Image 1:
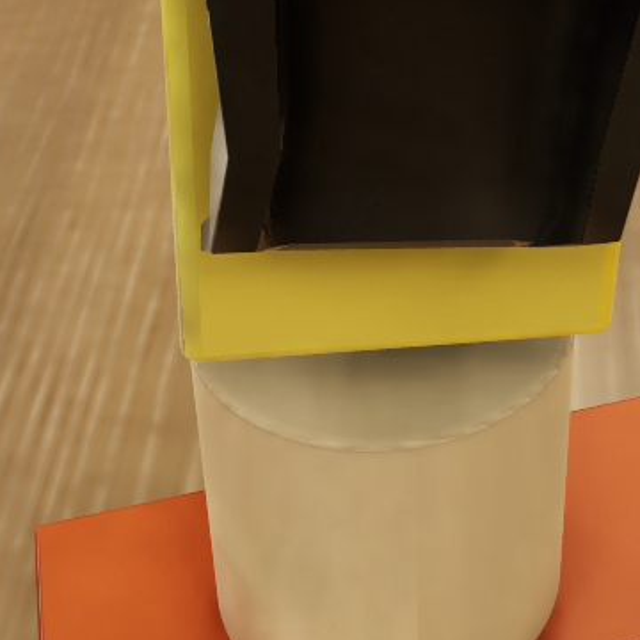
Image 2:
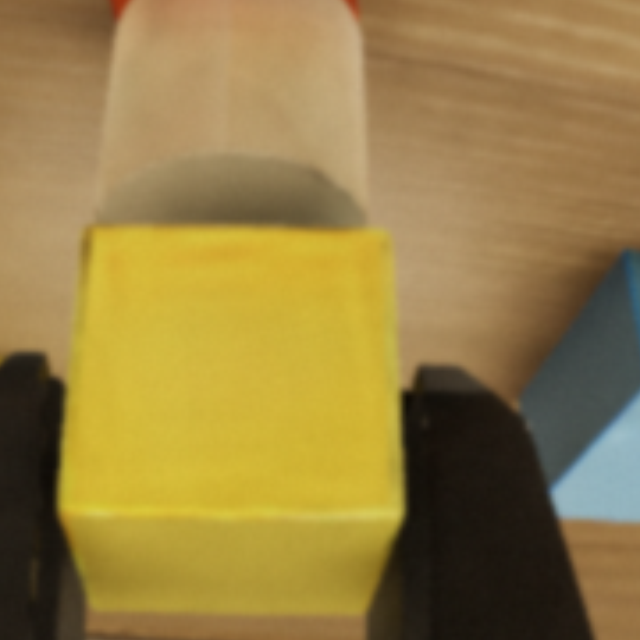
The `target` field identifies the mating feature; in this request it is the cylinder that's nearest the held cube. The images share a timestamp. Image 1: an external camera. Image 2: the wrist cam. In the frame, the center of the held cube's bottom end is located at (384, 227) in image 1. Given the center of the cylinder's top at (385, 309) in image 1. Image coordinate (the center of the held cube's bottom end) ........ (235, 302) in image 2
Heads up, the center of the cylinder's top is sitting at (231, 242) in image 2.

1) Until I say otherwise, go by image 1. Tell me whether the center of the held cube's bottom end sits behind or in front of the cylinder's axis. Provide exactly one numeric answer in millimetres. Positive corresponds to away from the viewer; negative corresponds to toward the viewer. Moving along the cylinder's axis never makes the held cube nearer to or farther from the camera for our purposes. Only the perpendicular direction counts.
0.7
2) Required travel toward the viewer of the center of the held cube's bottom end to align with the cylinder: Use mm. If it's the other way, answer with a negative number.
0.7
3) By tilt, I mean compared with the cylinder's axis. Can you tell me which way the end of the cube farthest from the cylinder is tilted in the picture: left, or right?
Right
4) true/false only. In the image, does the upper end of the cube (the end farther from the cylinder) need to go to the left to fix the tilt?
true
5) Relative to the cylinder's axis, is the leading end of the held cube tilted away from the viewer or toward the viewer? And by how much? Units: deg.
1° toward
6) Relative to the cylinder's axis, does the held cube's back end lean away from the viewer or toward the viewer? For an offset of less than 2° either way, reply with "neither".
neither
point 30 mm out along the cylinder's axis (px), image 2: (220, 501)
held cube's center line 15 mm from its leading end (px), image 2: (233, 434)
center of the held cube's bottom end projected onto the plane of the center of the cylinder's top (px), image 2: (237, 243)
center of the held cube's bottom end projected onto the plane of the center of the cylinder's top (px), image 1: (386, 303)
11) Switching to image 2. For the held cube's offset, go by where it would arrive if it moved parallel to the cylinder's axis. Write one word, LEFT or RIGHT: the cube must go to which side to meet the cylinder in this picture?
LEFT
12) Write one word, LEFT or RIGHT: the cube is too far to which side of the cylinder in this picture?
RIGHT
